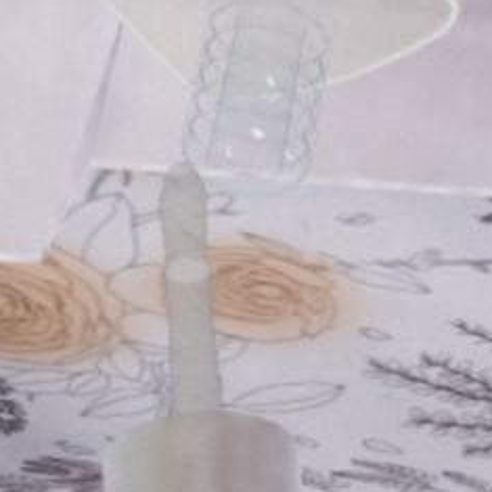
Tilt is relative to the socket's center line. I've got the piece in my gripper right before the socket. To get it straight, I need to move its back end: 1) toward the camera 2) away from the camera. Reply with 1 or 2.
2
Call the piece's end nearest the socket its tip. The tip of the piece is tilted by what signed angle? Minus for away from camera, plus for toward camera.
-2.9°
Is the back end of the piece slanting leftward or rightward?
It slants rightward.
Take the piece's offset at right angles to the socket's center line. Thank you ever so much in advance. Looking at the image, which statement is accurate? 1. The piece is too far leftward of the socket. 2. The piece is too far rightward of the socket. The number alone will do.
1
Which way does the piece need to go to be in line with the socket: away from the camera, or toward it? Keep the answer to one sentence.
It needs to go away from the camera.
